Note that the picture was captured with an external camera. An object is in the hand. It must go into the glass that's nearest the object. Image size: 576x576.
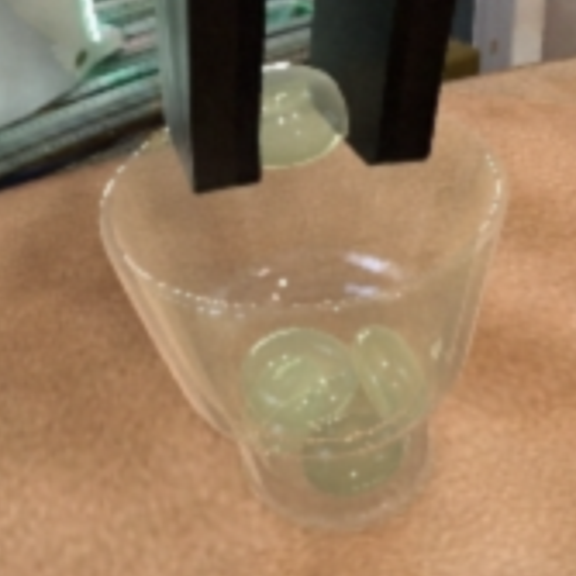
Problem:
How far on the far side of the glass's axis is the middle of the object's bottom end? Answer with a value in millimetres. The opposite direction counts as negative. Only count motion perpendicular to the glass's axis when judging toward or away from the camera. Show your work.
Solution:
Leading end at x=280, y=140, glass at x=300, y=172
Gap along the axis ≈ 4.1 mm
Pushed straight in, it lands at x=283, y=169
Its miss has a component of 4.4 px farther from the camera
Scale that way ≈ 3.97 px/mm
Offset = 4.4 / 3.97 = 1.1 mm
=> +1.1
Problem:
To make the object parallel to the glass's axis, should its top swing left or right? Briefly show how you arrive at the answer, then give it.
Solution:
Leading end at x=280, y=140
10 mm back along its center line: x=278, y=62
If it were straight, that would be at x=274, y=62
The difference has a component of 4.1 px right
At about 8.59 px/mm, that's 4.1 / 8.59 = 0.5 mm
Its top leans asin(0.5 / 10) = 3° that way, so its leading end points left
=> Left
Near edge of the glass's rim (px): x=319, y=300
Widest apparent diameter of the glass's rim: 386 px
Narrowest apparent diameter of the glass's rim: 206 px
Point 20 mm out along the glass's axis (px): x=290, y=15
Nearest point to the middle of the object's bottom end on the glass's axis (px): x=298, y=142
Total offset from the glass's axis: 2.4 mm
